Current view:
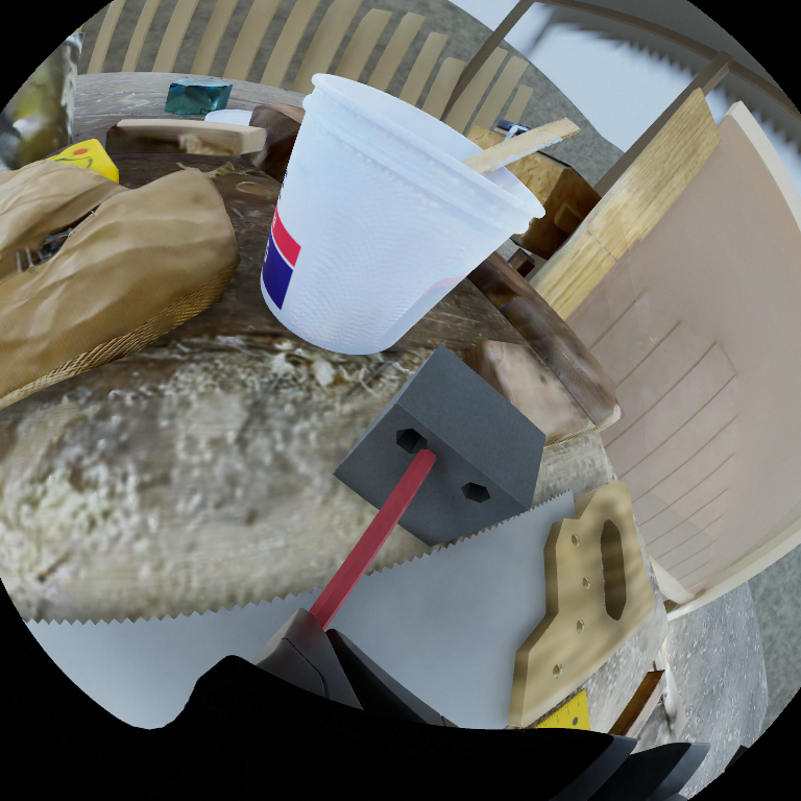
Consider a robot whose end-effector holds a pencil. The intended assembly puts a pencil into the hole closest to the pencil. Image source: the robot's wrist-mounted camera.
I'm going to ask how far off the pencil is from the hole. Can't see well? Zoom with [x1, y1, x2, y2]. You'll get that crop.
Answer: [360, 380, 520, 540]
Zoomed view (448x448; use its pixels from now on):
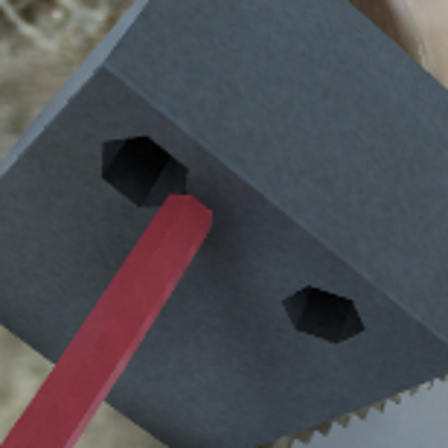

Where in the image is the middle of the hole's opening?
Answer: [143, 173]

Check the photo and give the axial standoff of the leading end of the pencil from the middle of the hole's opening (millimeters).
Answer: 1 mm

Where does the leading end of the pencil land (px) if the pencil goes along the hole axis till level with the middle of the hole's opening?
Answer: [195, 202]

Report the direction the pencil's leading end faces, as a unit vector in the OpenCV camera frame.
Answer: [0.49, -0.62, 0.61]

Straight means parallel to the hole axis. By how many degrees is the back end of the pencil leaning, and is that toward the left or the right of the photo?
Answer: 2.6°, toward the left.

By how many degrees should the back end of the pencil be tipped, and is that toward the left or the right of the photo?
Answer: 2.6°, toward the right.

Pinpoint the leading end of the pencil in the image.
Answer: [190, 211]

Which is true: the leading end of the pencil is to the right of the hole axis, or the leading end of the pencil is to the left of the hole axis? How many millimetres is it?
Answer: right, 7 mm

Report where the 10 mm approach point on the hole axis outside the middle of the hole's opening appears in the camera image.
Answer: [104, 236]

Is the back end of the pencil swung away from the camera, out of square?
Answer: Yes

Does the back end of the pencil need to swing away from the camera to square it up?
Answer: No
